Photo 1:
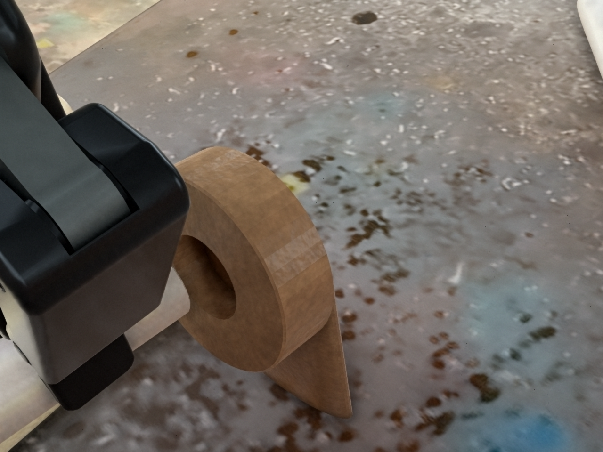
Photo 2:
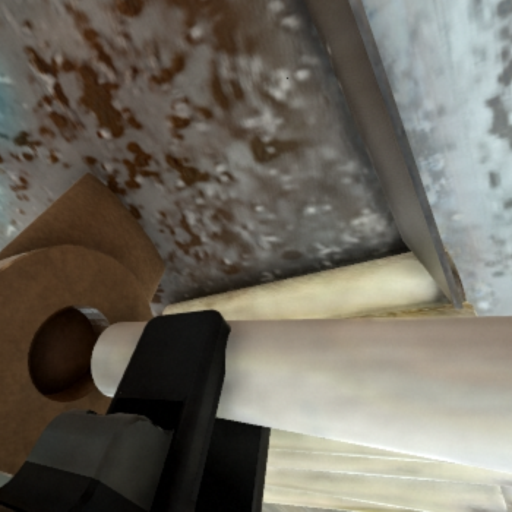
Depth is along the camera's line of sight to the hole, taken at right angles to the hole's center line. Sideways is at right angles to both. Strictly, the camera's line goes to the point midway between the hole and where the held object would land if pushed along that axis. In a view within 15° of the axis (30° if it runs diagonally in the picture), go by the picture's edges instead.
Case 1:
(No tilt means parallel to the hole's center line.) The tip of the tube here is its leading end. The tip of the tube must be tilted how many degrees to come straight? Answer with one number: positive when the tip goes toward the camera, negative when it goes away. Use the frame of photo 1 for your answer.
-5°

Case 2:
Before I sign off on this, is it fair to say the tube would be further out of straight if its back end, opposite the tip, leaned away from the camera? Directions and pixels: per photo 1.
Yes

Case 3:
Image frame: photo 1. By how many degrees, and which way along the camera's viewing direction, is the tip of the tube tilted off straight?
5° toward the camera

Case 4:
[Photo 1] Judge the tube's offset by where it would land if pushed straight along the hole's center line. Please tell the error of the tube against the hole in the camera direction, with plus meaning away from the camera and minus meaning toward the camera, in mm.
+12.1 mm

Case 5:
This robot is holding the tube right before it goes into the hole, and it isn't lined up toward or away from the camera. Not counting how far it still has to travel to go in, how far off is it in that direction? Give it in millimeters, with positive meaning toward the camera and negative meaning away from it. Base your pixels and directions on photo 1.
-12.1 mm

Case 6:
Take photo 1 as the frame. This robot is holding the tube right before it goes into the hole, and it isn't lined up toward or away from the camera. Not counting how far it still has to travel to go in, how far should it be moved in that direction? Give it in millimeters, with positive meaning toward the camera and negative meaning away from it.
+12.1 mm

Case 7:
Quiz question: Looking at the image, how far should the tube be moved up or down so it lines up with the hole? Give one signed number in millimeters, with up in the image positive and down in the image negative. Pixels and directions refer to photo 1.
-4.8 mm
